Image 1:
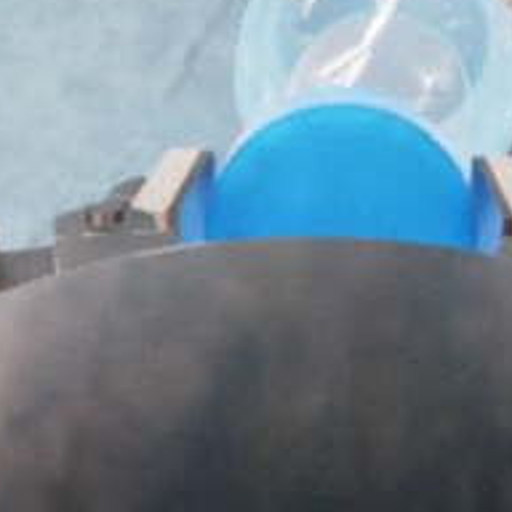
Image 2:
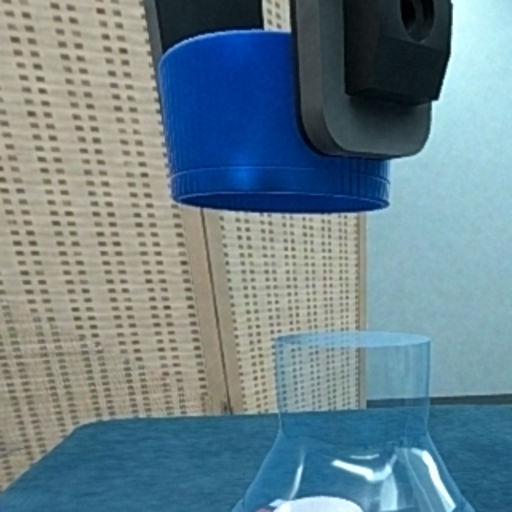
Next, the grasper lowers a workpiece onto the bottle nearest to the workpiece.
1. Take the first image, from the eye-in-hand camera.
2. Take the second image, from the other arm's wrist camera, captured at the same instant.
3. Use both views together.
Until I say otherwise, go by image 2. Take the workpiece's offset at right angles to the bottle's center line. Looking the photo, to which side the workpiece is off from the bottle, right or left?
Left
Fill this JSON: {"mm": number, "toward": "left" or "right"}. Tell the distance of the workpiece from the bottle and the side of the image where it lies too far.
{"mm": 13.3, "toward": "left"}
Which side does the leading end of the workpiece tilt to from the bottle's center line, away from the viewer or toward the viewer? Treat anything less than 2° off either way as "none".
none
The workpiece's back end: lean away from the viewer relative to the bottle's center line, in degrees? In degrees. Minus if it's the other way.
-1
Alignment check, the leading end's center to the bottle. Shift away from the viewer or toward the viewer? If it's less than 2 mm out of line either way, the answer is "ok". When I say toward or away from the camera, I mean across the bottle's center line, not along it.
away
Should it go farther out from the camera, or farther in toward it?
Farther out from the camera, 3.2 mm.
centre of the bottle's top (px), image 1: [379, 111]
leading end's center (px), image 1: [342, 210]
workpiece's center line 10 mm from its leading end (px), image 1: [341, 225]
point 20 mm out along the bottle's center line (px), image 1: [378, 129]
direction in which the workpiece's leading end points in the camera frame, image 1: [0.07, -0.25, 0.97]
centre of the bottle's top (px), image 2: [352, 337]
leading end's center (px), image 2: [283, 205]
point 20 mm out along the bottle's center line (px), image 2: [352, 233]
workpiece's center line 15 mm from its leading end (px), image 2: [279, 108]
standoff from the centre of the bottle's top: 24.6 mm
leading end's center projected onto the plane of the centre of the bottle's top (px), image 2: [290, 339]
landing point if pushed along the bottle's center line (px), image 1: [347, 179]
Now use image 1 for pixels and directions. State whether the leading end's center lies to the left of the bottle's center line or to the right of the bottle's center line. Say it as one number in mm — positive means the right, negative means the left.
-5.5
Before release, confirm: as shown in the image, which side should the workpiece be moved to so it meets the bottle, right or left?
Right
